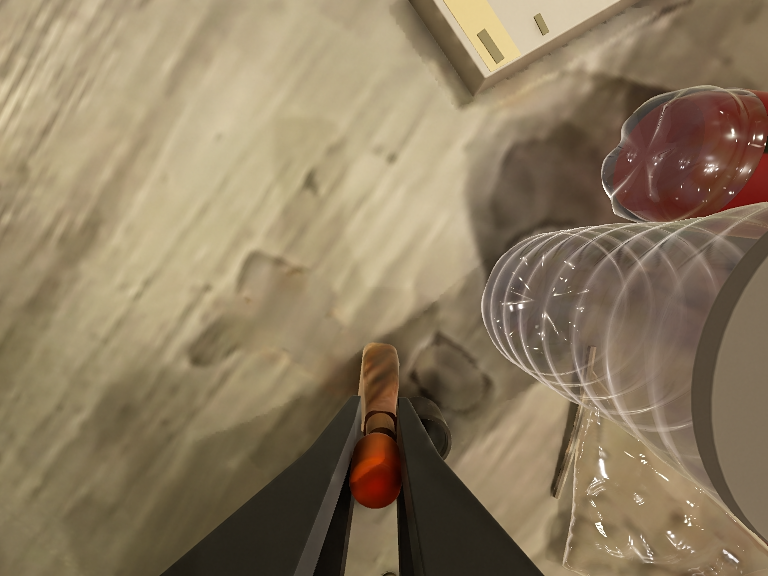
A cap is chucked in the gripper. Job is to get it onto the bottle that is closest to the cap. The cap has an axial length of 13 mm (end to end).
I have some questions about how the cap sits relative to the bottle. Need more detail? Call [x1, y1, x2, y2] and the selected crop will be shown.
[280, 360, 440, 520]
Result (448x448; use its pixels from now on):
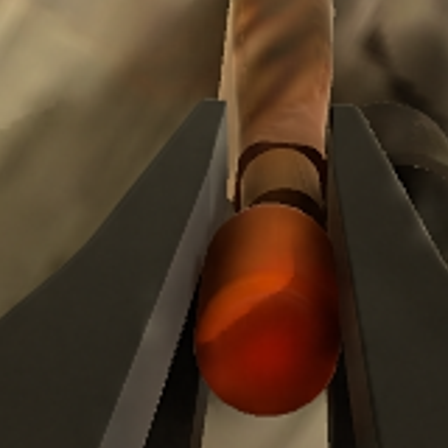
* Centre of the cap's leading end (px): (271, 264)
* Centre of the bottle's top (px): (283, 229)
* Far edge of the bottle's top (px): (285, 271)
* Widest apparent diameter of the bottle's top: 86 px
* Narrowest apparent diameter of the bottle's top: 82 px
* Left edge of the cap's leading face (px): (204, 267)
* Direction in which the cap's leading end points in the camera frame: [0.00, -0.02, 1.00]
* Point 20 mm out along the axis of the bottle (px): (292, 356)
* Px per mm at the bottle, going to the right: 9.3
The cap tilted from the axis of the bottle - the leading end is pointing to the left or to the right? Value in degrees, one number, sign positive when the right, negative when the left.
2.7
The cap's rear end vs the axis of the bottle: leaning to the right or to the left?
Left
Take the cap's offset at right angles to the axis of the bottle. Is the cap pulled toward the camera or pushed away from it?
pulled
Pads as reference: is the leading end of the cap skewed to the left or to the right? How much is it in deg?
Left, 1.4°
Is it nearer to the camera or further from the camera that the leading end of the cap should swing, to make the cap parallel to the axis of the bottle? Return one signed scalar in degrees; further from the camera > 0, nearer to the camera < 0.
-3.5
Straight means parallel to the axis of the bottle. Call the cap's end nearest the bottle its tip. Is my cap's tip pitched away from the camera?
Yes.
